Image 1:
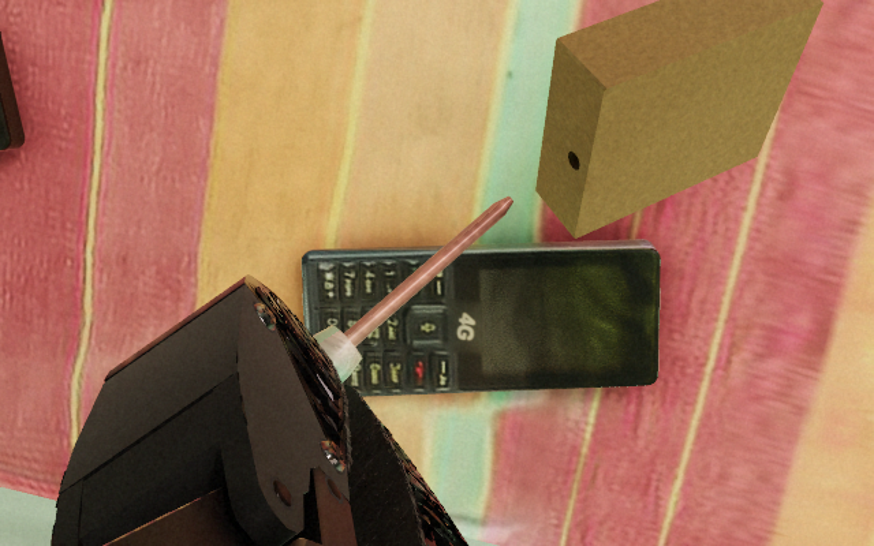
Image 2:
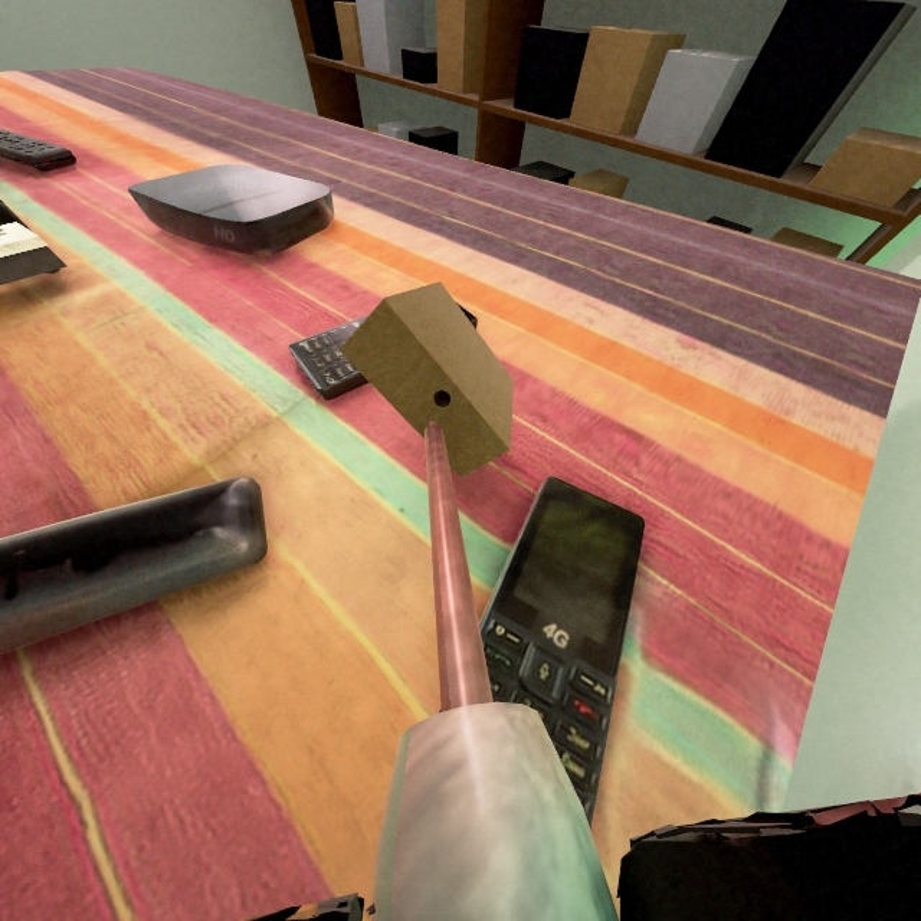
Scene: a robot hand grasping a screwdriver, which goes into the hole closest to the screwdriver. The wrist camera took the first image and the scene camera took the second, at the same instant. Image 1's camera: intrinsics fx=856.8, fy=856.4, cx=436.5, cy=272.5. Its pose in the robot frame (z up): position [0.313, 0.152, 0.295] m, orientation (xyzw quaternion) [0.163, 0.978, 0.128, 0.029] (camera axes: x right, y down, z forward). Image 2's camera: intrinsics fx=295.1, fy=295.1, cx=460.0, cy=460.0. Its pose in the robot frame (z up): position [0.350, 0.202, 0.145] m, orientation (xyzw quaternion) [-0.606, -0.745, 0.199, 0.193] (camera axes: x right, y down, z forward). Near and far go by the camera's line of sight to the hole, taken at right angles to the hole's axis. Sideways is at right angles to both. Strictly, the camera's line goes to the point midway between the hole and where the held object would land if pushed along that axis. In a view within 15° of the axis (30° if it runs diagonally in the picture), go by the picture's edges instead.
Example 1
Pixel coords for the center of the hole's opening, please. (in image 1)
(573, 160)
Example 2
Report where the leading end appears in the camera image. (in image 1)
(510, 199)
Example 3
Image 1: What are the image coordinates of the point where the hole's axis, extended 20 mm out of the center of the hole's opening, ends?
(504, 190)
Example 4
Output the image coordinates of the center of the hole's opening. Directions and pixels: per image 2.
(442, 398)
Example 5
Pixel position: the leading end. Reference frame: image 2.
(432, 424)
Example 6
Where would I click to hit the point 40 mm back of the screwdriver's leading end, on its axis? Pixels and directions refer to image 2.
(452, 587)
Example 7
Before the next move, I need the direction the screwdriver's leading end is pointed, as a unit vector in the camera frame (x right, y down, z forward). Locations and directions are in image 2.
[-0.13, -0.52, 0.84]
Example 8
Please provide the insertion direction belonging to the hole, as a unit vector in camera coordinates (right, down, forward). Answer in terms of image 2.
[0.16, -0.56, 0.81]
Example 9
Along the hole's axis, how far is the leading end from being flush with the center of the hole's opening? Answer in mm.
20.5 mm
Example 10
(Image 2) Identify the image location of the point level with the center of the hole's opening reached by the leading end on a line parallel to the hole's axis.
(450, 390)
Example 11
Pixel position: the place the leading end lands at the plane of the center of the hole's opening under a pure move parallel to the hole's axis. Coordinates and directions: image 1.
(582, 168)
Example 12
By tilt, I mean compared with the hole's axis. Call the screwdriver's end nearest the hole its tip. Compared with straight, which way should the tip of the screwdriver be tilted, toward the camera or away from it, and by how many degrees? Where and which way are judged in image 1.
Toward the camera, 1.5°
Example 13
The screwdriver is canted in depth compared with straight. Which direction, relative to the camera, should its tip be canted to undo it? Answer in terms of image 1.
Toward the camera
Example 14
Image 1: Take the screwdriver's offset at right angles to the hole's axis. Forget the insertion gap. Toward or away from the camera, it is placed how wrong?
Too much toward the camera
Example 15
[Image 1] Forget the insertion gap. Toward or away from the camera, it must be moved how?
Away from the camera
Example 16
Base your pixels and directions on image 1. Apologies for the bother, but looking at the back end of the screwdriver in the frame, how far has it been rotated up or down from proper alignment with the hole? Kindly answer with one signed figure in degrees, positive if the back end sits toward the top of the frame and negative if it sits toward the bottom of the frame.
-16.8°
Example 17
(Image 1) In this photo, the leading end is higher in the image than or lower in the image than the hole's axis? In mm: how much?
lower, 2.6 mm
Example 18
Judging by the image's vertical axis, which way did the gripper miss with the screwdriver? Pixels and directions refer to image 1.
Down
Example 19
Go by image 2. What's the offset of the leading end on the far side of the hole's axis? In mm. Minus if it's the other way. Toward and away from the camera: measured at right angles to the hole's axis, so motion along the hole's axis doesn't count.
-3.4
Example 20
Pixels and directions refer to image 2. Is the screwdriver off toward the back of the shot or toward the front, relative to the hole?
Toward the front
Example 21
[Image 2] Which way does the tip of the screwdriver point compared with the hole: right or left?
Left
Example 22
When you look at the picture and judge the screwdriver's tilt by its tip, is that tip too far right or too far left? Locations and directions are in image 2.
The tip is too far left.
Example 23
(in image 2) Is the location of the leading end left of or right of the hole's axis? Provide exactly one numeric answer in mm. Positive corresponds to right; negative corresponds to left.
1.0
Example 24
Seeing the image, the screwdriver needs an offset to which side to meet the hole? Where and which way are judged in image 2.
The left
